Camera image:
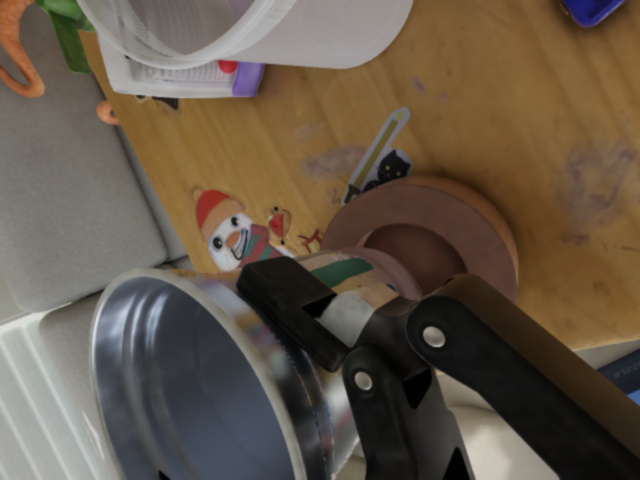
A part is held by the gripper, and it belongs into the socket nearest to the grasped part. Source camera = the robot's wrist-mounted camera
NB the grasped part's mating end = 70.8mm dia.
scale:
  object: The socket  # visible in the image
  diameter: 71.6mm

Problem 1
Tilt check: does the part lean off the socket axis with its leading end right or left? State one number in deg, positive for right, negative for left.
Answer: 7
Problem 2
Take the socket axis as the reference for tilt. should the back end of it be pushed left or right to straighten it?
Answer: right
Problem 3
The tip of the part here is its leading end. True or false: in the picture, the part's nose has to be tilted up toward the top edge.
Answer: True
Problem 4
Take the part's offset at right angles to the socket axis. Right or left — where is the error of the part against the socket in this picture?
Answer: Left
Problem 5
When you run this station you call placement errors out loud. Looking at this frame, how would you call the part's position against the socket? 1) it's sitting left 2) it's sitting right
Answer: 1
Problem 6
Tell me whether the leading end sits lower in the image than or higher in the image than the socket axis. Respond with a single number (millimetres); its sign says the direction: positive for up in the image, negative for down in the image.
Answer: -7.9
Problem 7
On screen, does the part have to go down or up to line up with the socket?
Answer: Up
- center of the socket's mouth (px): (404, 282)
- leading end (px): (369, 305)
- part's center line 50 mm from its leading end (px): (317, 339)
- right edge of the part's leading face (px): (426, 322)
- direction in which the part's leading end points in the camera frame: [0.57, -0.15, 0.81]
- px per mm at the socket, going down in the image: 1.6
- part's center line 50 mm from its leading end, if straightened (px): (328, 353)
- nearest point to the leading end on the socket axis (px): (393, 298)
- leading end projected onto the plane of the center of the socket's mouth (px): (381, 290)
